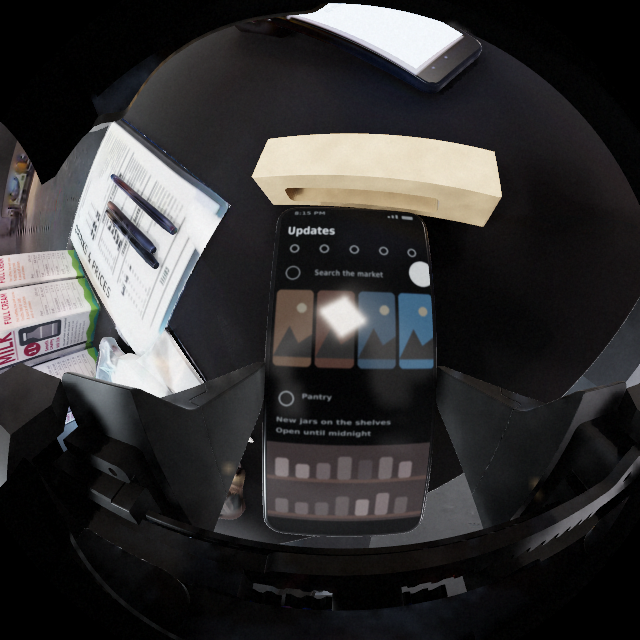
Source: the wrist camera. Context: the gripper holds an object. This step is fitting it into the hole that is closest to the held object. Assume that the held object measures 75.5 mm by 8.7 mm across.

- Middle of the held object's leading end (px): [352, 210]
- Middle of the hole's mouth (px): [359, 196]
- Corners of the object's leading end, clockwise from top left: [286, 205], [417, 211], [413, 219], [289, 214]
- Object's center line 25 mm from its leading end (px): [353, 254]
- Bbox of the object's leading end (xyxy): [286, 205, 417, 219]
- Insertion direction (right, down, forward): [0.21, -0.97, 0.11]
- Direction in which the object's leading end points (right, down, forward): [0.04, -0.98, 0.19]
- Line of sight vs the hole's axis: 55.5°
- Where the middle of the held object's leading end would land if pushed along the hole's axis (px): [354, 201]

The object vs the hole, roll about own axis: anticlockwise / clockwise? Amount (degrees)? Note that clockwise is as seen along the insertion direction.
12.0° clockwise

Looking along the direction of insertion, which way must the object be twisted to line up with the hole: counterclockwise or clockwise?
counterclockwise

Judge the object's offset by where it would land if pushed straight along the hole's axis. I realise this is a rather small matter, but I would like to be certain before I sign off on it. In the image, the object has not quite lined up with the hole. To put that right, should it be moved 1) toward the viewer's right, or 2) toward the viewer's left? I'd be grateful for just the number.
1

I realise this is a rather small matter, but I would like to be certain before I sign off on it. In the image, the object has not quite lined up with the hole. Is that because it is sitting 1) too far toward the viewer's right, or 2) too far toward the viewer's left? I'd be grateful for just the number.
2

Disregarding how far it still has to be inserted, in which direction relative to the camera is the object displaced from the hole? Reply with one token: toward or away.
away

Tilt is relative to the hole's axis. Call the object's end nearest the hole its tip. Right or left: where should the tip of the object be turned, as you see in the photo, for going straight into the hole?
right

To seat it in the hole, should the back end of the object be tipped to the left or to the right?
left

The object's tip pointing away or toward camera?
away
